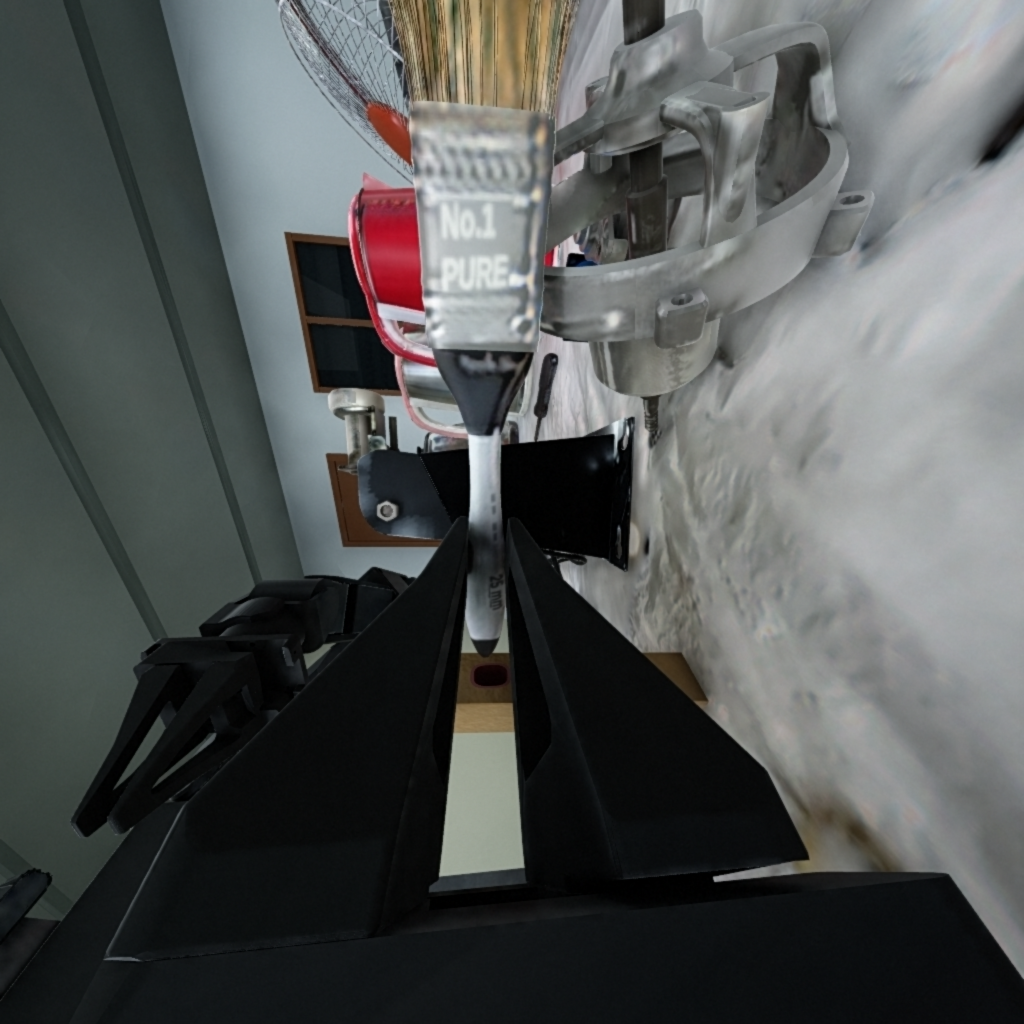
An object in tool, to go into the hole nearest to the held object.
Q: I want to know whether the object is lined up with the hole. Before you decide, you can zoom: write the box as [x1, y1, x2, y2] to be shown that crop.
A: [400, 570, 550, 720]
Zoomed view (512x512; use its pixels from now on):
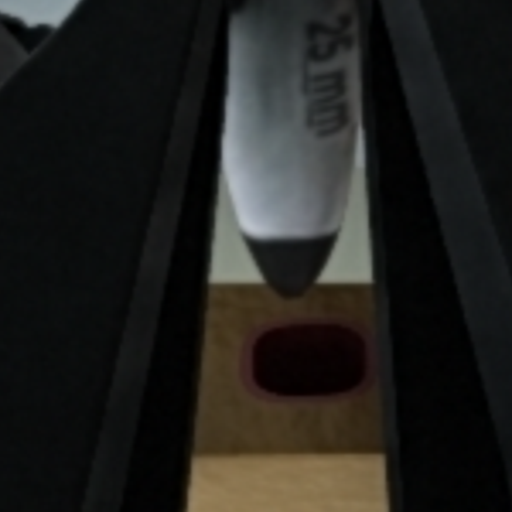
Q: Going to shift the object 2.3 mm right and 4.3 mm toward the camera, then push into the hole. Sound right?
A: Not yet. Swing the object's rear end 2° right, pivoting on its leading end. Then make that move, and guide it straight in.
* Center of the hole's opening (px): [309, 359]
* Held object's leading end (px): [292, 287]
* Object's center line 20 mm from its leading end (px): [287, 171]
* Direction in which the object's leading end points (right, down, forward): [-0.02, 0.86, 0.51]
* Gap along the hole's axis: 7.3 mm
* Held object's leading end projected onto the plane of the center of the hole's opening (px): [291, 325]
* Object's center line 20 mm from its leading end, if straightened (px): [295, 172]
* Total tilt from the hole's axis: 2°
